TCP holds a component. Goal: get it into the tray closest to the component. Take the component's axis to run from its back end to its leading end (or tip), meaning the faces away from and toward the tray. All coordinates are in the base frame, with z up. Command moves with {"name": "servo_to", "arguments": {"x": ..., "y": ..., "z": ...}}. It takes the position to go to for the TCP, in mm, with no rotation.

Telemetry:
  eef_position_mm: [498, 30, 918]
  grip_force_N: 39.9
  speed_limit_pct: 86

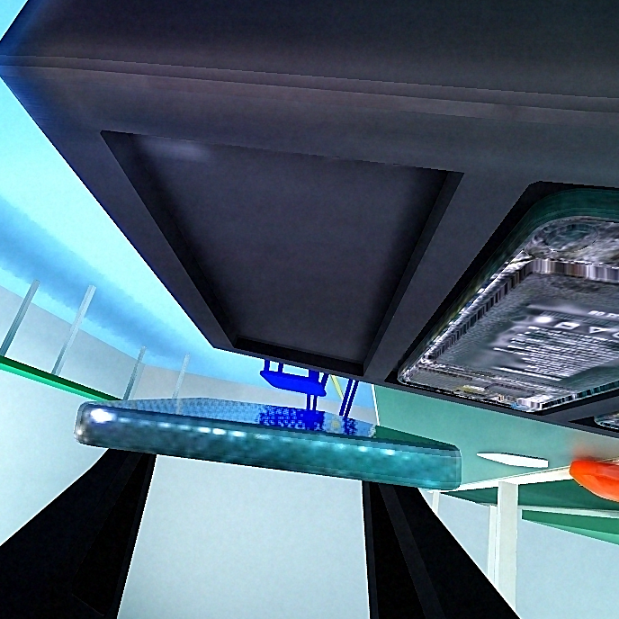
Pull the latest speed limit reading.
86%
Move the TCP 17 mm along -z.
{"name": "servo_to", "arguments": {"x": 498, "y": 30, "z": 901}}
